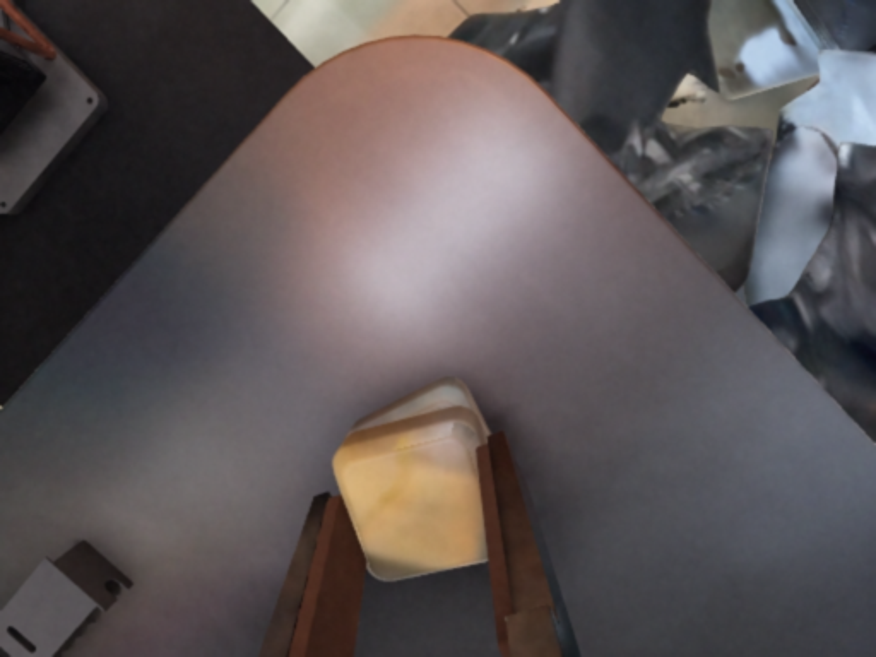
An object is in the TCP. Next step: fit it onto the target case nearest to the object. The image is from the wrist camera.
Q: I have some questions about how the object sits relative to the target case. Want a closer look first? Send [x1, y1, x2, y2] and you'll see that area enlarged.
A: [250, 320, 530, 600]
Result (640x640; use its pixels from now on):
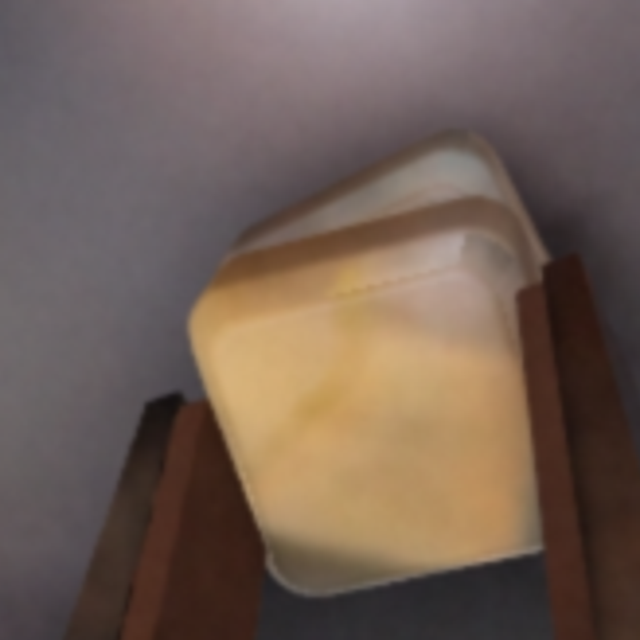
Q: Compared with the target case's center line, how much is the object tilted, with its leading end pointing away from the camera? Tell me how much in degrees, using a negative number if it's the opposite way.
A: -2
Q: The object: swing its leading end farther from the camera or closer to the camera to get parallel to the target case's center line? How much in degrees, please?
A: Farther, 2°
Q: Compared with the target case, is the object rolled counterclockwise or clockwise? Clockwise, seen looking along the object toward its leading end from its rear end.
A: Clockwise
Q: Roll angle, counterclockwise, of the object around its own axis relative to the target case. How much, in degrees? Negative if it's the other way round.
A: -11
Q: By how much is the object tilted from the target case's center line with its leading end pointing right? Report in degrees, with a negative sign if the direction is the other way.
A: 0
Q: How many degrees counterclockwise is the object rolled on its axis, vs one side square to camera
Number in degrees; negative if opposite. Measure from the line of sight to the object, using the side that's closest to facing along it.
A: 31
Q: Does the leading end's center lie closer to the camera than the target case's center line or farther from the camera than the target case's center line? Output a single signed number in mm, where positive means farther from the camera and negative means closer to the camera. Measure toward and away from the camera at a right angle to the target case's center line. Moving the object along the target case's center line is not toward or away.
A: 1.7
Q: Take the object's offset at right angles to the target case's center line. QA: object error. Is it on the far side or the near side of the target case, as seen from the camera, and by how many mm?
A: Far side, 1.7 mm
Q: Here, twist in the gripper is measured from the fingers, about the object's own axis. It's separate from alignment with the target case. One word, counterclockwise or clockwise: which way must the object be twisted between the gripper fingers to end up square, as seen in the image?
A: counterclockwise
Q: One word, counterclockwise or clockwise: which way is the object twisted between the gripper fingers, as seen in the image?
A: clockwise
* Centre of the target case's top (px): (401, 353)
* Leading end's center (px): (401, 372)
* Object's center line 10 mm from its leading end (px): (388, 418)
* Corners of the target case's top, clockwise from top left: (208, 287), (462, 163), (595, 419), (342, 532)
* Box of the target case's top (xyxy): [208, 163, 595, 532]
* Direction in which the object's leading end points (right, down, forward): [0.10, -0.16, 0.98]
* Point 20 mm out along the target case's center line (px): (377, 442)
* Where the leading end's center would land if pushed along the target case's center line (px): (401, 369)
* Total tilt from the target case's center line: 2°
